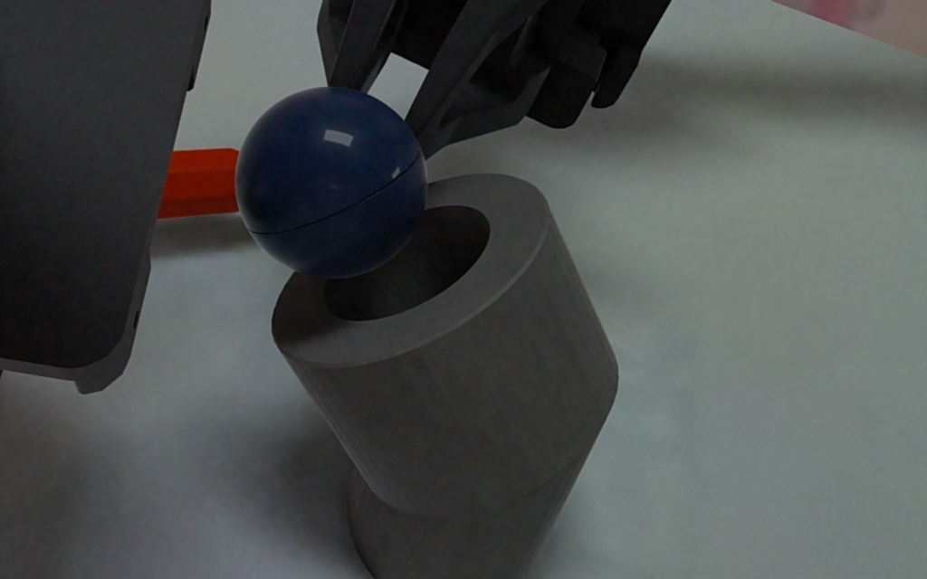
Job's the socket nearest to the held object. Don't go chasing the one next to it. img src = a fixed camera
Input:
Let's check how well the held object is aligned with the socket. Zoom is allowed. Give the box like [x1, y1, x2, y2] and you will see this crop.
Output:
[140, 0, 600, 460]
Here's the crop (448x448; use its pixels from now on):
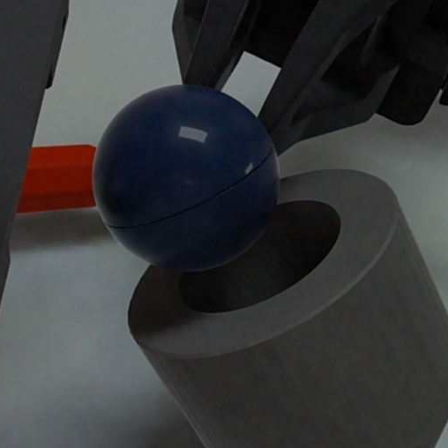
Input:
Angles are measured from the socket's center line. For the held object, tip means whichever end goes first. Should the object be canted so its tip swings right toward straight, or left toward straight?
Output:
Right
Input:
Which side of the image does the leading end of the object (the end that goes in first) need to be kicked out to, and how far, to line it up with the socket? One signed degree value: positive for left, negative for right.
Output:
-3°
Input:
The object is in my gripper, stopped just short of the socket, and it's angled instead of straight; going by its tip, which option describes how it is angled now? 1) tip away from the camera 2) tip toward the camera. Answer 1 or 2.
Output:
2
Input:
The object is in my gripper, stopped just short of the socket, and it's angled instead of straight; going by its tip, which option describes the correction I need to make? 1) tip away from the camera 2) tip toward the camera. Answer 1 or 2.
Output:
1
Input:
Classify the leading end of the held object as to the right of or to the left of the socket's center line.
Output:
left
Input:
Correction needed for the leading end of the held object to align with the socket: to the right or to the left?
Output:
right
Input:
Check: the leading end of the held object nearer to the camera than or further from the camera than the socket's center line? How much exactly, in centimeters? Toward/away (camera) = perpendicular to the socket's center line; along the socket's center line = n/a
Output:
nearer, 0.21 cm
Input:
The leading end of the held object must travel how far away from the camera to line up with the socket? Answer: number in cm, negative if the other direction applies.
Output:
0.21
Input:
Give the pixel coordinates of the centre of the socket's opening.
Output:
[258, 253]
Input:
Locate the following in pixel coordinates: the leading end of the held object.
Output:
[225, 256]
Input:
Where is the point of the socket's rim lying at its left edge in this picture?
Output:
[179, 297]
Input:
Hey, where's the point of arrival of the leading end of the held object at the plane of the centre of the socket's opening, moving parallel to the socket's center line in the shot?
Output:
[234, 272]
